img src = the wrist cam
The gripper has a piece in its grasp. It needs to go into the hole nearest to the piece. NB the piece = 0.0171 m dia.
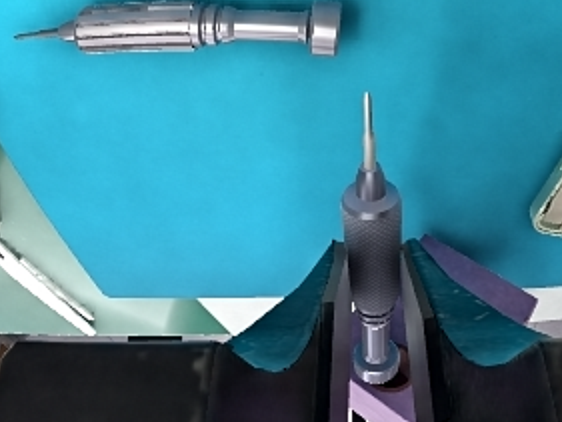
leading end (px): (376, 365)
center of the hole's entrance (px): (390, 367)
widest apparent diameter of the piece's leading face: 45 px
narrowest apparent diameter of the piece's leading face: 38 px
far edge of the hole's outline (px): (390, 346)
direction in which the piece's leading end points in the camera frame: [0.06, 0.70, 0.71]
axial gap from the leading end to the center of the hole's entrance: 2.5 mm
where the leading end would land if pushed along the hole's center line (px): (376, 367)
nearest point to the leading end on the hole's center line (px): (391, 364)

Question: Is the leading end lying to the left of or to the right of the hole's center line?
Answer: left

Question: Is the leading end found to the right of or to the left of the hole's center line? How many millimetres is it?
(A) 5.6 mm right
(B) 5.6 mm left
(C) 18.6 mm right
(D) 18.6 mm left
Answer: B

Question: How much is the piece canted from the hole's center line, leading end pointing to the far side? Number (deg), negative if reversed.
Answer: -7
